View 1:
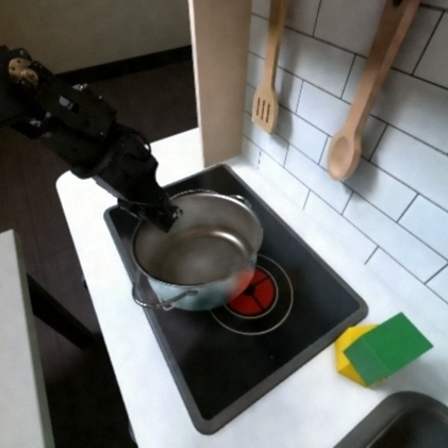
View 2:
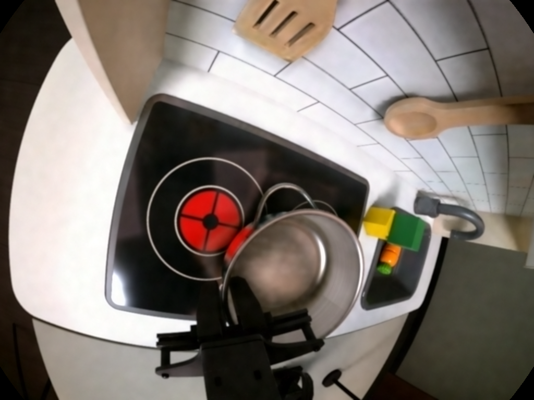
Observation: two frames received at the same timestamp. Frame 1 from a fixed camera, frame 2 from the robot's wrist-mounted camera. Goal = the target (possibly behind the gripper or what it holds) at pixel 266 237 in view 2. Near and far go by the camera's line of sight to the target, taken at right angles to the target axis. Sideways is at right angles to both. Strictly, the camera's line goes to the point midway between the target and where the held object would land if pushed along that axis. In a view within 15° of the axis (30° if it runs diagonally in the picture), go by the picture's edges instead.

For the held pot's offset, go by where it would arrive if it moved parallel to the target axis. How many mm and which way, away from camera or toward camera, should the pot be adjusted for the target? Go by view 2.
23.1 mm toward the camera.

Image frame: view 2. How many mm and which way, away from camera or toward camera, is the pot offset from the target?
23.1 mm away from the camera.

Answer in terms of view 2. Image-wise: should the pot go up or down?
Up

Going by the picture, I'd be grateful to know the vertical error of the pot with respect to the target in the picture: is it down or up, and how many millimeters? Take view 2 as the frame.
Down, 19.0 mm

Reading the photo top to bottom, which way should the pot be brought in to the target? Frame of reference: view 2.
Toward the top

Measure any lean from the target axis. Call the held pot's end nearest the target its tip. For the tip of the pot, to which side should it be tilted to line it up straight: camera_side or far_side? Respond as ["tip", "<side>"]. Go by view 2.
["tip", "camera_side"]
